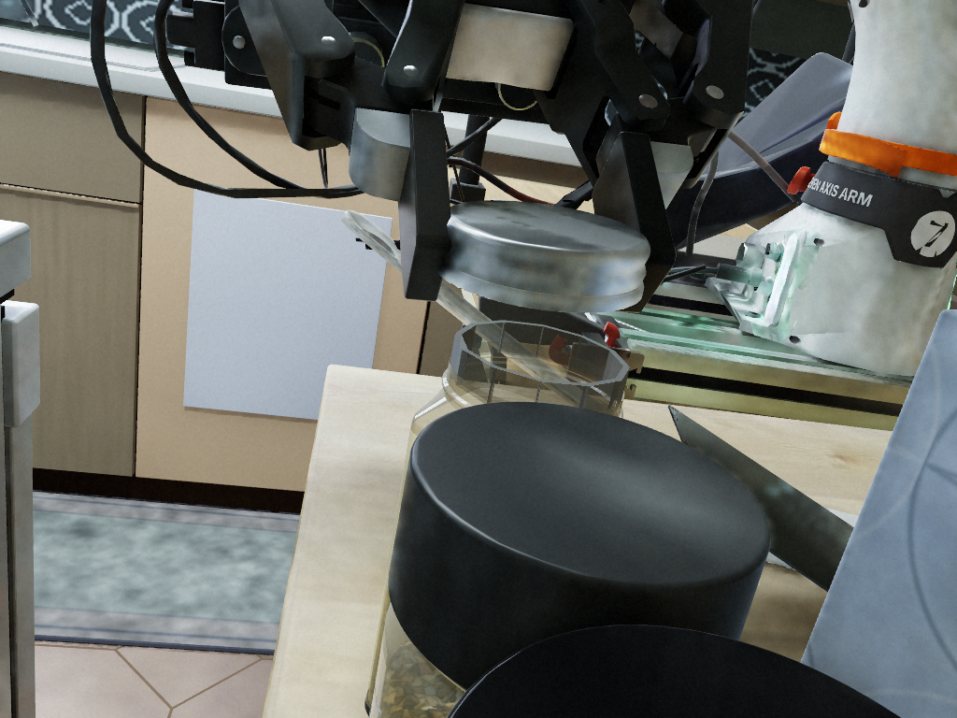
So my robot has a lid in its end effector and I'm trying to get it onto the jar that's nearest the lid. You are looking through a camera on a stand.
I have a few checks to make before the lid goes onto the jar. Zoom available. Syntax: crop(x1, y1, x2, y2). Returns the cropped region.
crop(310, 120, 720, 530)
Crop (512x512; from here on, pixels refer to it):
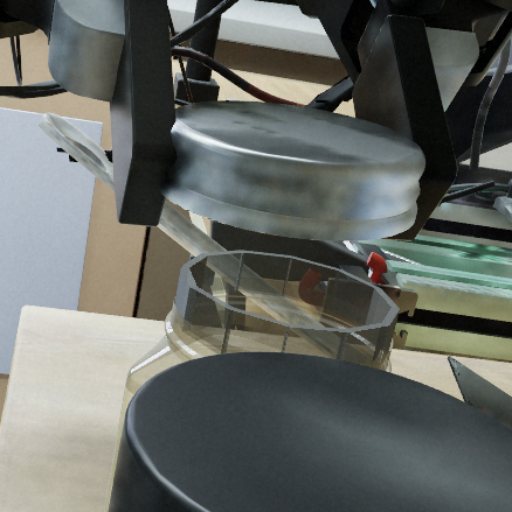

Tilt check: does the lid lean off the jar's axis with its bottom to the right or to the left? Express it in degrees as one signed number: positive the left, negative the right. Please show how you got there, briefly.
Bottom at x=284, y=196
10 mm back along its center line: x=293, y=138
If it were straight, that would be at x=296, y=138
The difference has a component of 2.5 px to the left
At about 6.05 px/mm, that's 2.5 / 6.05 = 0.4 mm
Its tail end leans asin(0.4 / 10) = 2° that way, so its bottom points to the right
=> -2

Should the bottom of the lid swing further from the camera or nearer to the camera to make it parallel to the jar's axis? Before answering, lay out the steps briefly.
Bottom at x=284, y=196
10 mm back along its center line: x=293, y=138
If it were straight, that would be at x=296, y=138
The difference has a component of 0.5 px nearer to the camera
At about 1.06 px/mm, that's 0.5 / 1.06 = 0.5 mm
Its tail end leans asin(0.5 / 10) = 3° that way, so its bottom points further from the camera
=> Nearer

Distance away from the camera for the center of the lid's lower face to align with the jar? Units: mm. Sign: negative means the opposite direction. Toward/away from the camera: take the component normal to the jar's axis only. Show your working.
Bottom at x=284, y=196, jar at x=289, y=287
Gap along the axis ≈ 15.4 mm
Pushed straight on, it lands at x=267, y=280
Its miss has a component of 1.8 px further from the camera
Scale that way ≈ 1.8 px/mm
Offset = 1.8 / 1.8 = 1.0 mm
=> -1.0

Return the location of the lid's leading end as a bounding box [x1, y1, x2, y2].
[154, 159, 415, 241]

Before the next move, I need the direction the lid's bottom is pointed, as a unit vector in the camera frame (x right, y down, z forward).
[-0.12, 0.92, 0.38]

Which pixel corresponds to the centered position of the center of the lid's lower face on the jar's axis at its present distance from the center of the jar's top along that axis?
x=307, y=202
